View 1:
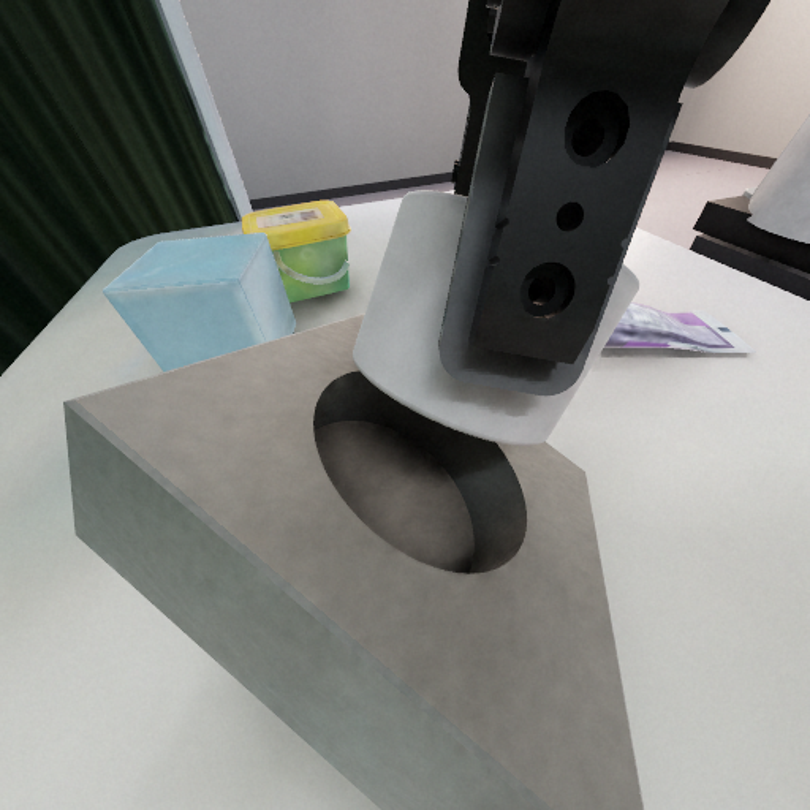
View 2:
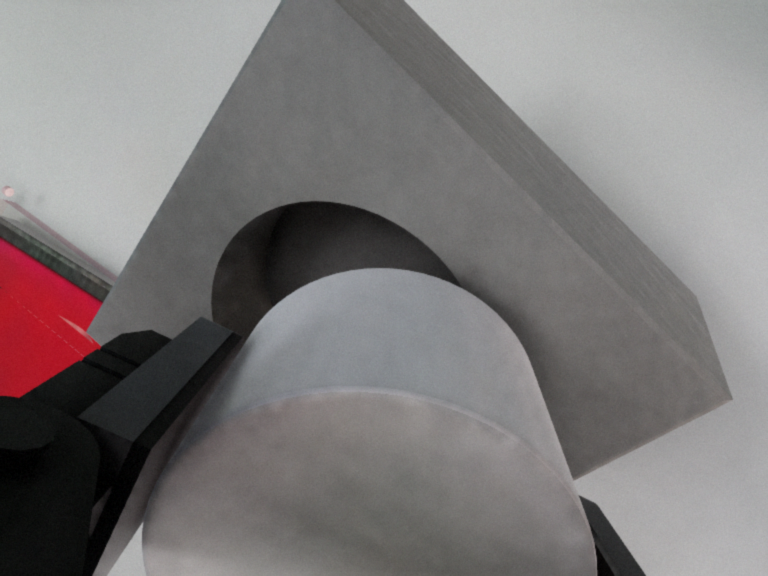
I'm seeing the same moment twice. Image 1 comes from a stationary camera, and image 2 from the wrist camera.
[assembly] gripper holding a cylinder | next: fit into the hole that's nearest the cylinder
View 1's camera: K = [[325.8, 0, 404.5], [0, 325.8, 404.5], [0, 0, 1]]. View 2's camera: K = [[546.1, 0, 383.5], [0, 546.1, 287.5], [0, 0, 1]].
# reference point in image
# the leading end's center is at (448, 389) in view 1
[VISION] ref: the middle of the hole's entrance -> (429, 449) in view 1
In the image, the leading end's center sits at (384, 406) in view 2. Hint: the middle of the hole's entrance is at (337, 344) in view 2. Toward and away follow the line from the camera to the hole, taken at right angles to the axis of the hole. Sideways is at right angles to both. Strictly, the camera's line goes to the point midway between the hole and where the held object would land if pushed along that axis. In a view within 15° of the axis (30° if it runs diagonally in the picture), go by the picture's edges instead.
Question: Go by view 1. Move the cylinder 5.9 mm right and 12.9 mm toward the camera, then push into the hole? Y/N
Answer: No. Tilt the cylinder's tail end 13° right and 9° toward the camera, pivoting on its leading end. Then make that move, and guide it straight in.
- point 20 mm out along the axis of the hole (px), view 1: (479, 391)
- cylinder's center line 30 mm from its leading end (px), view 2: (369, 538)
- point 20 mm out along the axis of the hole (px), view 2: (288, 403)
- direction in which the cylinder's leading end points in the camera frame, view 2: [0.07, -0.38, 0.92]
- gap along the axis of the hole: 9.9 mm
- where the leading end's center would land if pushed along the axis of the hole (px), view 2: (401, 376)
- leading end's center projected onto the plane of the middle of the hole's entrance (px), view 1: (429, 414)
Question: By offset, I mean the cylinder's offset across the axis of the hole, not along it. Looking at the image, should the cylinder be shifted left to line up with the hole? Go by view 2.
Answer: Yes
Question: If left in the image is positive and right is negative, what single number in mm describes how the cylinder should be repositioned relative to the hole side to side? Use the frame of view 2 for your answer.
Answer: +13.9 mm
